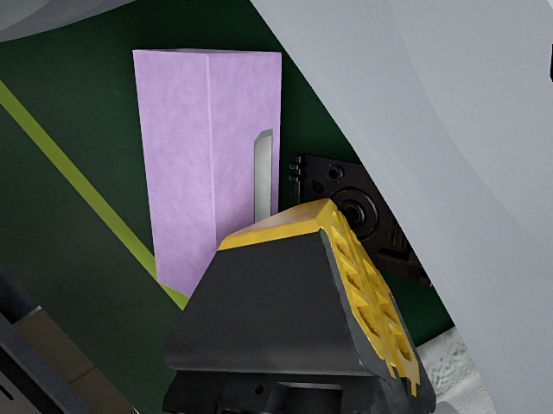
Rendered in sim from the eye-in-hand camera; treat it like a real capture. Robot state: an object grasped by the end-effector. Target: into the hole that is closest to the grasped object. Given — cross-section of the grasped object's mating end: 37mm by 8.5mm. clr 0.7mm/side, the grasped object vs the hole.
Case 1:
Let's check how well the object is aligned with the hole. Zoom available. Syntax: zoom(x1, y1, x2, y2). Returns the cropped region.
zoom(210, 80, 410, 280)
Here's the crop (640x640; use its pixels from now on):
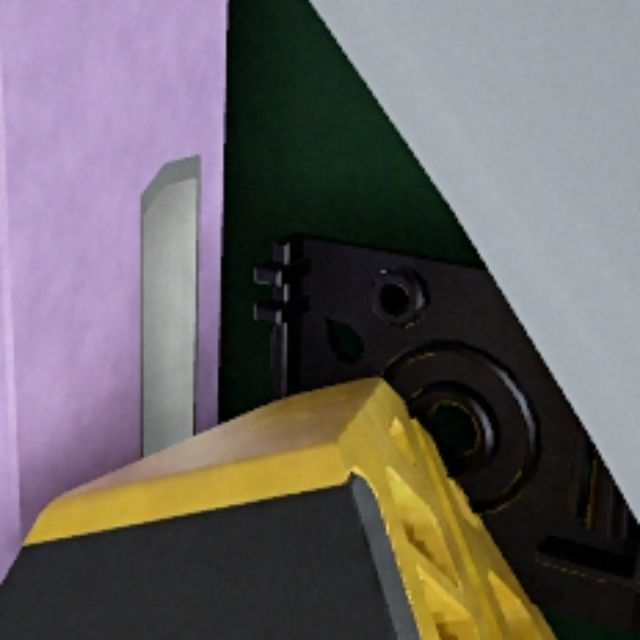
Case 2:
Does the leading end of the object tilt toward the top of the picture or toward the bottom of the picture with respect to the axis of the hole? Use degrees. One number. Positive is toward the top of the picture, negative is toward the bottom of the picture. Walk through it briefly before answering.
Leading end at (272, 391)
30 mm back along its center line: (513, 453)
If it were straight, that would be at (512, 459)
The difference has a component of 5.9 px toward the top of the picture
At about 9.57 px/mm, that's 5.9 / 9.57 = 0.6 mm
Its tail end leans asin(0.6 / 30) = 1° that way, so its leading end points toward the bottom of the picture
=> -1
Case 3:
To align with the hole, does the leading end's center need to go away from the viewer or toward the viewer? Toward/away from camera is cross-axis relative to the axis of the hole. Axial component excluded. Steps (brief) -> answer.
Leading end at (272, 391), hole at (169, 346)
Gap along the axis ≈ 11.3 mm
Pushed straight in, it lands at (195, 370)
Its miss has a component of 31.3 px away from the viewer
Scale that way ≈ 4.69 px/mm
Offset = 31.3 / 4.69 = 6.7 mm
=> toward
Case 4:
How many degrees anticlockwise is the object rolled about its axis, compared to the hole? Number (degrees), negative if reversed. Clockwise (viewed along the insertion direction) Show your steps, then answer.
Across its leading end, its midline runs from (270, 531) to (274, 238)
Matched to the hole, that would run from (269, 532) to (276, 237)
So it's rolled about 1° anticlockwise
=> 1
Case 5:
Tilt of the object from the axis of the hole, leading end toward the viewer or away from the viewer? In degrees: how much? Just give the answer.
0°
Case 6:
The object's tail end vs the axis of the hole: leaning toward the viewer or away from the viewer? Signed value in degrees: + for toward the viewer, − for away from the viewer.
0
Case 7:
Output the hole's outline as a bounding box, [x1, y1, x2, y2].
[143, 177, 196, 492]
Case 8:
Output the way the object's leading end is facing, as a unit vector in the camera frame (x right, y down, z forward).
[-0.81, -0.22, 0.54]
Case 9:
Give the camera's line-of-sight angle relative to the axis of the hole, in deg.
55°
